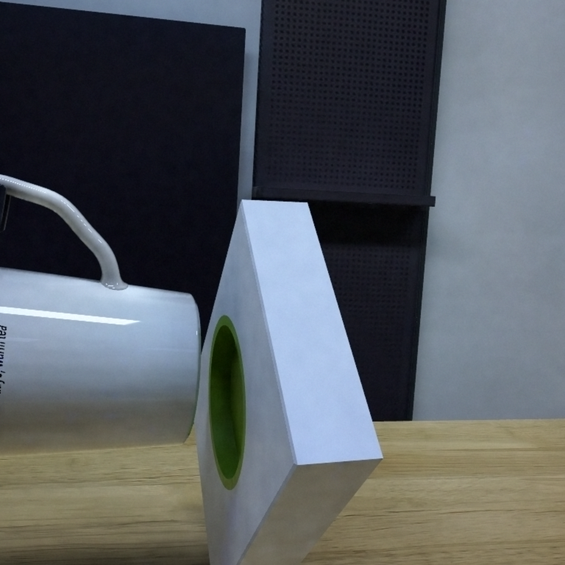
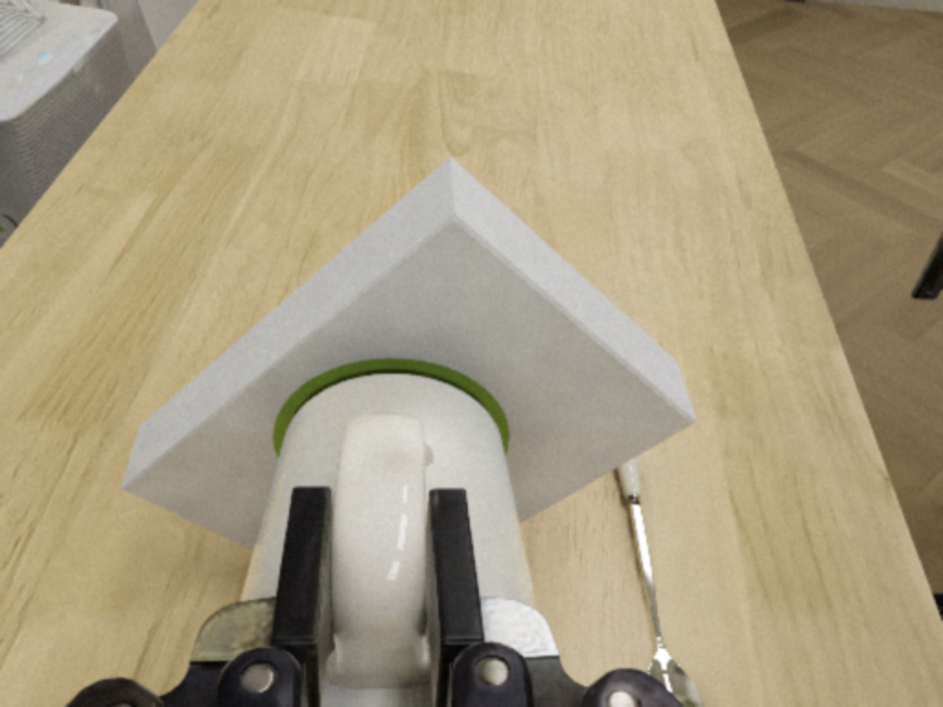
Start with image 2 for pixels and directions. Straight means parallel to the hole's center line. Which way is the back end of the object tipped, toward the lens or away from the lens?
Toward the lens
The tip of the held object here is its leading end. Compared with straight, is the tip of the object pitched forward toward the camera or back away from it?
The tip is pitched back away from the camera.
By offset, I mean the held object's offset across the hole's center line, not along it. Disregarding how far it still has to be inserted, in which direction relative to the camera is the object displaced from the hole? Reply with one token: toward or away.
toward
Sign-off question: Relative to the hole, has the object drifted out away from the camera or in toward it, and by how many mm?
In toward the camera, 16.4 mm
